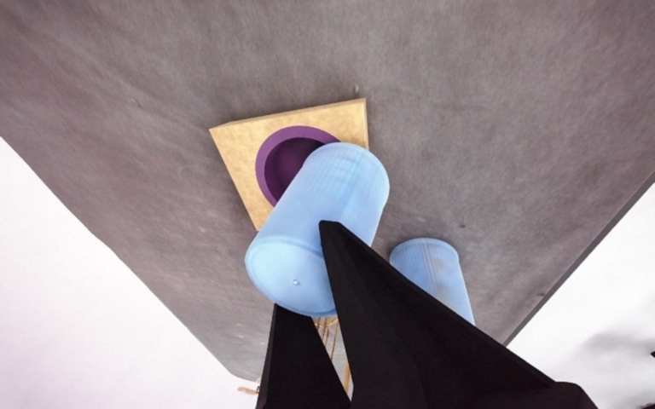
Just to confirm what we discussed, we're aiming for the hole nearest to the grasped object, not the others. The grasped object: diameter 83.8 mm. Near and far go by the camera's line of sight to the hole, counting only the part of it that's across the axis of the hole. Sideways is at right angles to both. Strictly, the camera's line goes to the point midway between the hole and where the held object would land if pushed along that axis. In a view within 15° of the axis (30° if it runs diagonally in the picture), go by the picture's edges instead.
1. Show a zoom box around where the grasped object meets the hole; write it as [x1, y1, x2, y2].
[190, 50, 460, 320]
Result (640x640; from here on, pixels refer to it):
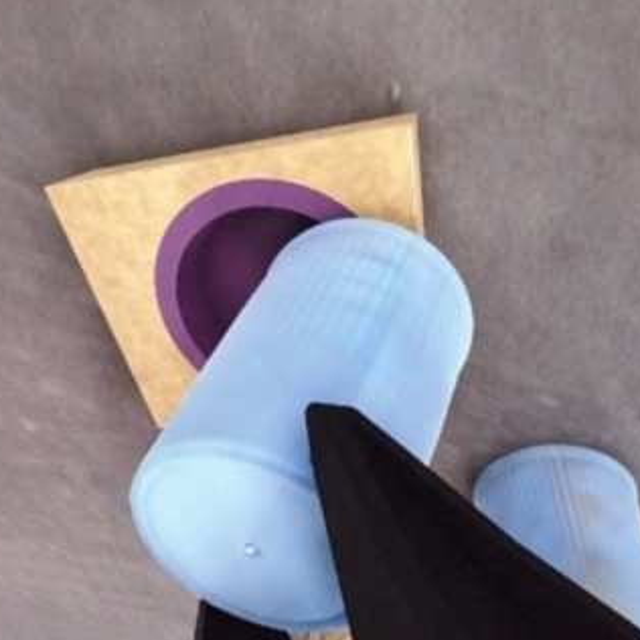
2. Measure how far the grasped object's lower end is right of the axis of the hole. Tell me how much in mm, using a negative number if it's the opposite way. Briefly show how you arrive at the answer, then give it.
Leading end at (361, 325), hole at (275, 313)
Gap along the axis ≈ 4.0 mm
Pushed straight in, it lands at (362, 320)
Its miss has a component of 82.0 px right
Scale that way ≈ 2.46 px/mm
Offset = 82.0 / 2.46 = 33.3 mm
=> 33.3
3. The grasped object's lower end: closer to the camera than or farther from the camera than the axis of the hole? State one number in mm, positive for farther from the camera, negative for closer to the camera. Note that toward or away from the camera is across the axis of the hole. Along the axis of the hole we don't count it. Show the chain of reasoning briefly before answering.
Leading end at (361, 325), hole at (275, 313)
Gap along the axis ≈ 4.0 mm
Pushed straight in, it lands at (362, 320)
Its miss has a component of 30.5 px closer to the camera
Scale that way ≈ 2.12 px/mm
Offset = 30.5 / 2.12 = 14.4 mm
=> -14.4
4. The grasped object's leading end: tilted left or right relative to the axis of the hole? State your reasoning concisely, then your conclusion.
Leading end at (361, 325)
50 mm back along its center line: (326, 396)
If it were straight, that would be at (338, 403)
The difference has a component of 13.7 px left
At about 3.25 px/mm, that's 13.7 / 3.25 = 4.2 mm
Its rear end leans asin(4.2 / 50) = 5° that way, so its leading end points right
=> right
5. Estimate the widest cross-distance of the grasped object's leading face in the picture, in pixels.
215 px
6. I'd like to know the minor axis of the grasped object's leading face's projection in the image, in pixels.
189 px
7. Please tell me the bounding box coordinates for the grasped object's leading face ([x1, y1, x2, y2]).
[261, 217, 472, 411]
